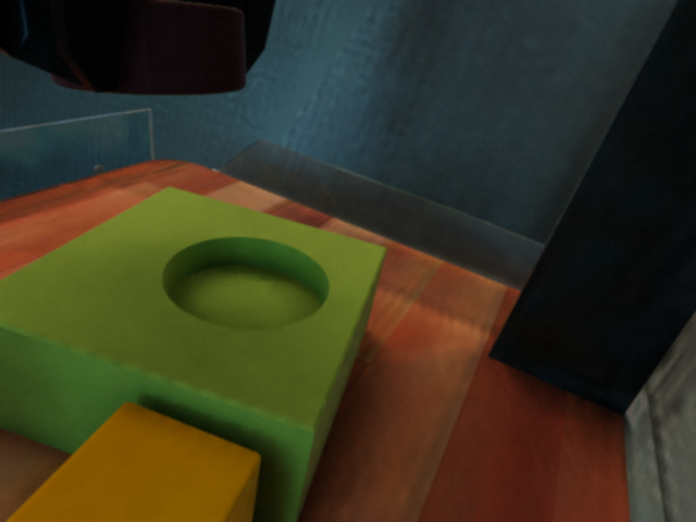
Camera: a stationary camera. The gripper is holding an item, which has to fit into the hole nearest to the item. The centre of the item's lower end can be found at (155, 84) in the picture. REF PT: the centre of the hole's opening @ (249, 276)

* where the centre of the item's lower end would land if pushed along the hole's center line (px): (158, 241)
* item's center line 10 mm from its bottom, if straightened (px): (154, 37)
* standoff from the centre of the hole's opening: 41.3 mm
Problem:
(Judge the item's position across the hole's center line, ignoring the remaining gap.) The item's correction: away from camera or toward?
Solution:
Toward the camera.
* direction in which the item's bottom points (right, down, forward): [-0.06, 0.90, 0.43]
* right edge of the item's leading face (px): (246, 87)
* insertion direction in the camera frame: [-0.18, 0.85, 0.50]
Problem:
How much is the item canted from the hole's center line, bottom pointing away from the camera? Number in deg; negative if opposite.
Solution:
-6
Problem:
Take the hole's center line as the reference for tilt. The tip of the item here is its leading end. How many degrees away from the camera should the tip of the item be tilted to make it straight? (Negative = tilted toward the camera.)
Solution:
6°
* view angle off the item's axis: 84 degrees
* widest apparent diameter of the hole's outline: 168 px
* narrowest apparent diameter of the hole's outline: 91 px
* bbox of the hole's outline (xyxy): [162, 237, 329, 328]
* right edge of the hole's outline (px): (327, 278)
